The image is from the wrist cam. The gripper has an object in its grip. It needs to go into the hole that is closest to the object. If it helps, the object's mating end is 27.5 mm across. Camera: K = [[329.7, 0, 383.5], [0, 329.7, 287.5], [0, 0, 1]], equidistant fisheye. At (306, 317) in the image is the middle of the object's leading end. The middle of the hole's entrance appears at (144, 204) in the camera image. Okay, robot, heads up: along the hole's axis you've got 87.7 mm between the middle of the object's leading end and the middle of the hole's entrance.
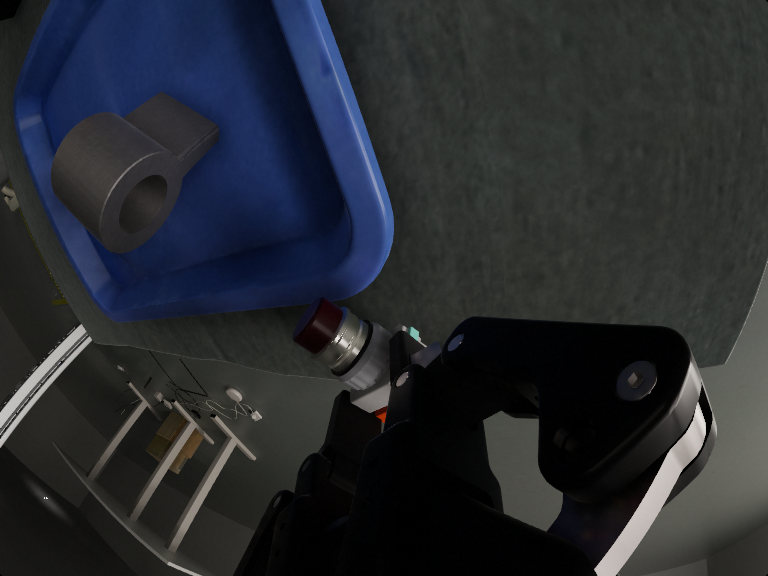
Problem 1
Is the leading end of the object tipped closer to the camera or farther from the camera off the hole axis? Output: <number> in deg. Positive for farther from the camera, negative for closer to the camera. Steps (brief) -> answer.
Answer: Leading end at (306, 317)
30 mm back along its center line: (366, 357)
If it were straight, that would be at (370, 359)
The difference has a component of 3.1 px farther from the camera
At about 0.52 px/mm, that's 3.1 / 0.52 = 6.0 mm
Its rear end leans asin(6.0 / 30) = 12° that way, so its leading end points closer to the camera
Final answer: -12
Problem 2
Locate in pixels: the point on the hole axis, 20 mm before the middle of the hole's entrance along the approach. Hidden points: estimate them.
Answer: (173, 228)
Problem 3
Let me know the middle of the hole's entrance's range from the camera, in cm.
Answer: 15.7 cm
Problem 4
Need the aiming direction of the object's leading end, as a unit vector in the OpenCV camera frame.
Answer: [-0.75, -0.57, -0.32]
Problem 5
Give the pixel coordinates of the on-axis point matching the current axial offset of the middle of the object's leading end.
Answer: (302, 322)
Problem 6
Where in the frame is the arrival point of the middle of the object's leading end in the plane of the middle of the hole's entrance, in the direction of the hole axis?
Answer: (146, 199)
